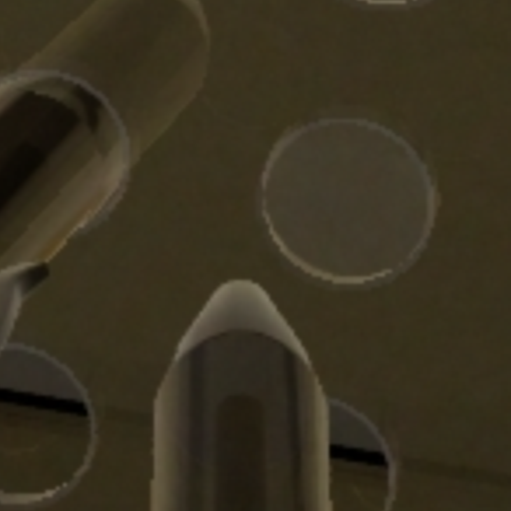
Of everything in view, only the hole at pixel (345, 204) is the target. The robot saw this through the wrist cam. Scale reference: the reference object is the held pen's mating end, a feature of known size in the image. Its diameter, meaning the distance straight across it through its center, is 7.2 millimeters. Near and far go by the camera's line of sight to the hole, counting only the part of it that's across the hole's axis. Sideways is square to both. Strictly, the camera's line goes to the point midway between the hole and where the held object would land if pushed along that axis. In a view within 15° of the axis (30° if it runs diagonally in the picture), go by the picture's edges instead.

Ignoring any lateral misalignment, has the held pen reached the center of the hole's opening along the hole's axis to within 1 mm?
no

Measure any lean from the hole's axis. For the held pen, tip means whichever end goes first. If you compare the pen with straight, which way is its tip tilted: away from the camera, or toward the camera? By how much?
Toward the camera, 5 degrees

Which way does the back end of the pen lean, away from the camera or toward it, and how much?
Away from the camera, 5 degrees.

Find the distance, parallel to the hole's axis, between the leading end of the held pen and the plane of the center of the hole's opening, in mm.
6.3 mm

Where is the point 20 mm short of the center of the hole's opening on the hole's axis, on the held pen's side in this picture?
[311, 287]

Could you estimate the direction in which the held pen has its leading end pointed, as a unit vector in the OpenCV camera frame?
[0.01, -0.30, 0.95]

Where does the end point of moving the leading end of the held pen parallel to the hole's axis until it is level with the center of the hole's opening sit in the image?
[252, 274]

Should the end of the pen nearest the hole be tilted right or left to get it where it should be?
right

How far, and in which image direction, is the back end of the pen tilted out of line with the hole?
10° to the right

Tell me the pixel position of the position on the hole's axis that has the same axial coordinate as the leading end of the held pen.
[335, 229]

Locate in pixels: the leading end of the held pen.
[240, 300]

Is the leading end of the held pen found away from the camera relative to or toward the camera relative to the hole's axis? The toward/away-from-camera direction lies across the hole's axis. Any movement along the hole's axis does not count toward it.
away

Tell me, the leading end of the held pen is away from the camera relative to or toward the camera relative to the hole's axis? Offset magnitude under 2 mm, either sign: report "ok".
away

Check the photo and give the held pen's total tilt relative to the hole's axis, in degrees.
11
